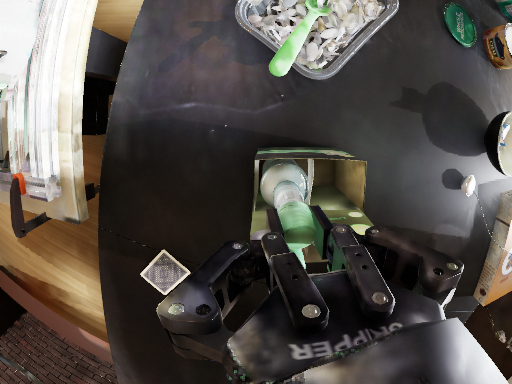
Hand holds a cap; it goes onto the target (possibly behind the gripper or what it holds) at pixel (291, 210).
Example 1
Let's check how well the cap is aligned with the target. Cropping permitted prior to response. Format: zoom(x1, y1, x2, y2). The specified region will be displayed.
zoom(240, 170, 340, 270)
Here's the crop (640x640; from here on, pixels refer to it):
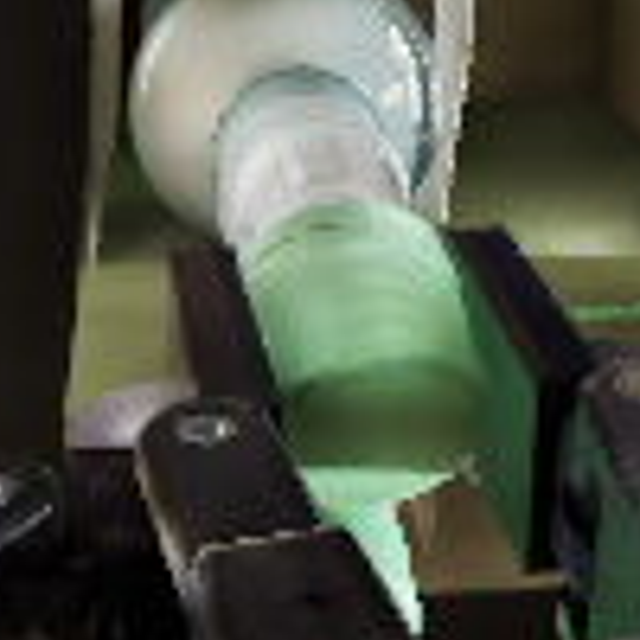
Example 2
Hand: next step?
Tilt the cap's rear end 24° toward the viewer, pivoting on its leading end. Move the cap 1.7 mm away from the viewer. Then slide it straight on.
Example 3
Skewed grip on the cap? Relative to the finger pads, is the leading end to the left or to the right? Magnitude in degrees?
0°
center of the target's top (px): [330, 261]
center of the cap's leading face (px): [336, 282]
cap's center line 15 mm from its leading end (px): [360, 383]
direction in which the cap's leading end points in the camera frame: [-0.07, -0.64, 0.77]
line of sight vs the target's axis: 22°
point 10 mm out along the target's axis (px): [339, 293]
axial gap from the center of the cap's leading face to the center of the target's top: 10.8 mm
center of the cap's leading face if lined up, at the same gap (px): [339, 296]
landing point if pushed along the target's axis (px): [326, 248]
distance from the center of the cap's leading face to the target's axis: 1.7 mm
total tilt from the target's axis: 24°
